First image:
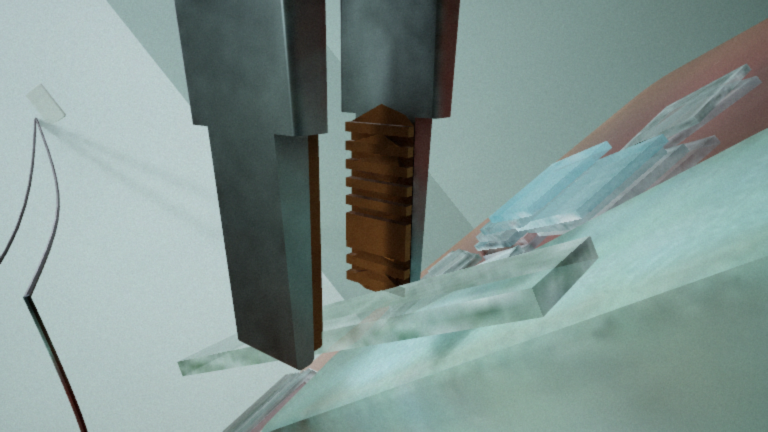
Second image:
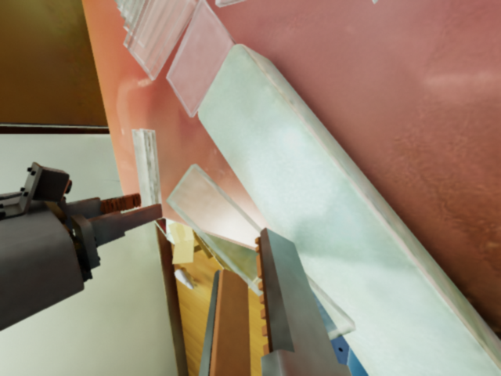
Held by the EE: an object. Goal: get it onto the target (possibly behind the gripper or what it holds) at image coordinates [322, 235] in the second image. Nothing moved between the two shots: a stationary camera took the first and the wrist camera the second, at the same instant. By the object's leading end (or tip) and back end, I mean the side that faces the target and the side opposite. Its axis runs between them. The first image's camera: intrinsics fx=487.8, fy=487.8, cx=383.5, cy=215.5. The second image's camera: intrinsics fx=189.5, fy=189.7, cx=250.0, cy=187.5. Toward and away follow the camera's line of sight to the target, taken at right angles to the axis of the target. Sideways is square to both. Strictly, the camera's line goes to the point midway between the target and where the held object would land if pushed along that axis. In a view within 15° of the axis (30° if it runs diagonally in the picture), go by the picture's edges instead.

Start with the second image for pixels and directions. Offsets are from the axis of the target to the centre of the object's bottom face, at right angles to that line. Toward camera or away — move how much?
23.0 mm toward the camera.
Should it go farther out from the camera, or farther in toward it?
Farther in toward the camera, 23.0 mm.
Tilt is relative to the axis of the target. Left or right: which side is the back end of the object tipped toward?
Right
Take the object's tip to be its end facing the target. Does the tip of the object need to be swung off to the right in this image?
Yes.
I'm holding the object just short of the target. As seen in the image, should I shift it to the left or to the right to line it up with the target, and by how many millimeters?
To the right, 14.8 mm
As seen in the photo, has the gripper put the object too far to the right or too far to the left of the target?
It has put it too far to the left.
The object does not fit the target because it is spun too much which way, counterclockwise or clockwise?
counterclockwise
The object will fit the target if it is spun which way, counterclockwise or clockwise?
clockwise
